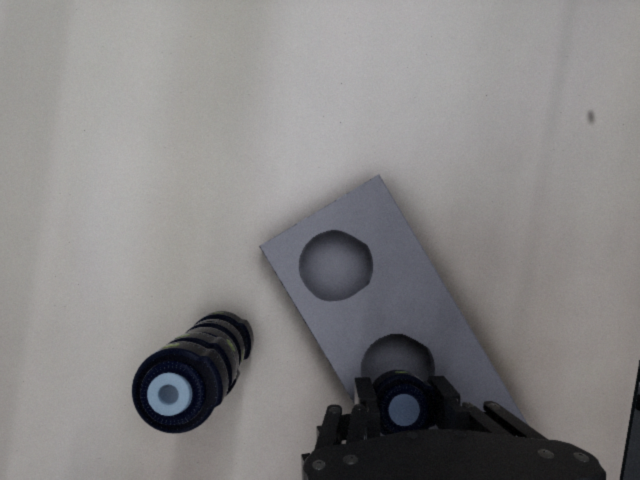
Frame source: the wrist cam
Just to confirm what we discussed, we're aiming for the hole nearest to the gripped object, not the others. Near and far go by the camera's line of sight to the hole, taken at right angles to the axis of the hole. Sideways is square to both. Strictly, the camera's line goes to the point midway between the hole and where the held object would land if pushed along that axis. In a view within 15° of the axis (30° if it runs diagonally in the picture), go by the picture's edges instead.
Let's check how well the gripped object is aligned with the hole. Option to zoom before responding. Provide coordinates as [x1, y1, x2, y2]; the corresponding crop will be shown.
[260, 270, 470, 480]
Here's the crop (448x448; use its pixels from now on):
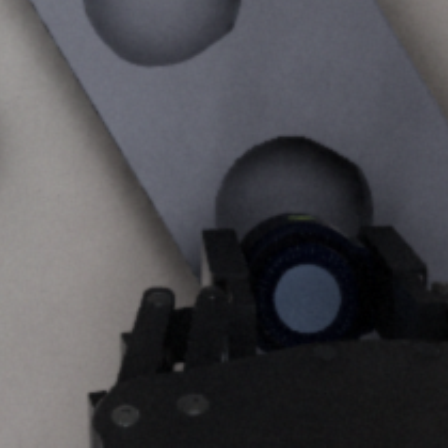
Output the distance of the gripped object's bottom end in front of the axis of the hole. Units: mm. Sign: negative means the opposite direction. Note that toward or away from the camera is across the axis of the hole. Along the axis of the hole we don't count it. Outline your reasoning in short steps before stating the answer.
Leading end at (298, 279), hole at (294, 211)
Gap along the axis ≈ 6.6 mm
Pushed straight in, it lands at (292, 267)
Its miss has a component of 48.2 px away from the viewer
Scale that way ≈ 4.35 px/mm
Offset = 48.2 / 4.35 = 11.1 mm
Answer: -11.1
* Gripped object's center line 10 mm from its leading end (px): (309, 294)
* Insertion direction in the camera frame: [0.00, -0.01, 1.00]
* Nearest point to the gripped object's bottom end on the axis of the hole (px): (300, 221)
